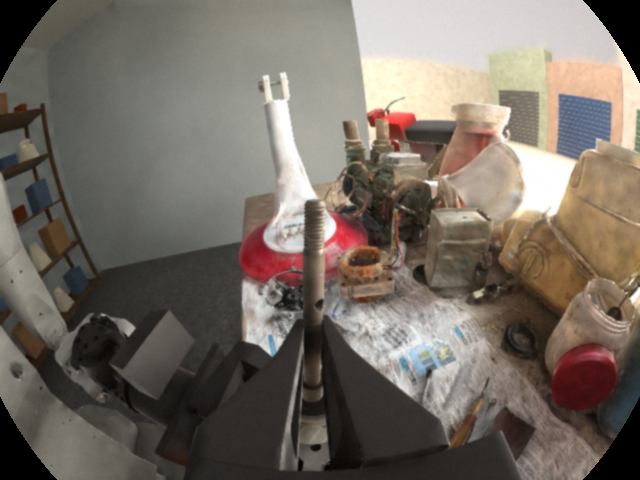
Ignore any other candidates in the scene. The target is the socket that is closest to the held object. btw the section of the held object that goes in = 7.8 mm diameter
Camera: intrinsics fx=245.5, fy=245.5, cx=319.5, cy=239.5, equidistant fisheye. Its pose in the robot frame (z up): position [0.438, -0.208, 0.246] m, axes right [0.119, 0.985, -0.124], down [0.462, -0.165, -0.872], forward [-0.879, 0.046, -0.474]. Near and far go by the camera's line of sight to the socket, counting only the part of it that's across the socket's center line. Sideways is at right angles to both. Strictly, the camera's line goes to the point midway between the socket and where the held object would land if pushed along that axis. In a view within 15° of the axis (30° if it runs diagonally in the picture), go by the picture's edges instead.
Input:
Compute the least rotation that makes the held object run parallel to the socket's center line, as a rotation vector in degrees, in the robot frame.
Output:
[10, 10, 0]

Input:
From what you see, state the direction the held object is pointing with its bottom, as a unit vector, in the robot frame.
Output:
[0.17, -0.17, -0.97]

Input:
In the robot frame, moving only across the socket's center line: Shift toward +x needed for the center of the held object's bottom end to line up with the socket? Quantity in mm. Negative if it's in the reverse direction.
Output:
4

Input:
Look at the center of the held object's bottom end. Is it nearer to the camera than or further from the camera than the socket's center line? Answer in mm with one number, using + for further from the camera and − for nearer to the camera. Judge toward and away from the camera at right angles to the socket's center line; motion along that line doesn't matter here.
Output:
5

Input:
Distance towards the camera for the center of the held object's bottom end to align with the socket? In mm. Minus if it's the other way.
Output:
5

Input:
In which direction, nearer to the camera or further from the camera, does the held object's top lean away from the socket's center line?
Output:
further

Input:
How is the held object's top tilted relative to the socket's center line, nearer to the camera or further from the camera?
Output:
further

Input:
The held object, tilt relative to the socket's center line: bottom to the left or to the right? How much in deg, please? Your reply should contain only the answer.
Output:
left, 13°

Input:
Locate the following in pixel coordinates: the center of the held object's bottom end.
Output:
(311,441)

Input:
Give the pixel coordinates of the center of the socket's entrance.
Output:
(315,446)

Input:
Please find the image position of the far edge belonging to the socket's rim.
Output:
(312,442)

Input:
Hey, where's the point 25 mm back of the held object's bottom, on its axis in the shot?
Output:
(311,426)

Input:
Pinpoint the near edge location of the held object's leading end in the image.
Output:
(314,444)

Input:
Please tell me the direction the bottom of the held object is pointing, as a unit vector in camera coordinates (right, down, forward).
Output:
[-0.03, 0.95, 0.30]

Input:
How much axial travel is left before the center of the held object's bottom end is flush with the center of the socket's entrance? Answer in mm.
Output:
Unclear at this size: probably 0 to 21 mm. A closer look would help.

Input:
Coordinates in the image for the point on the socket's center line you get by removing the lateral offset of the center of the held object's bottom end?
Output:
(315,445)

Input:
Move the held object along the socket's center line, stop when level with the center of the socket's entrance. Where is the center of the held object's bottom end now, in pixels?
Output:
(312,441)
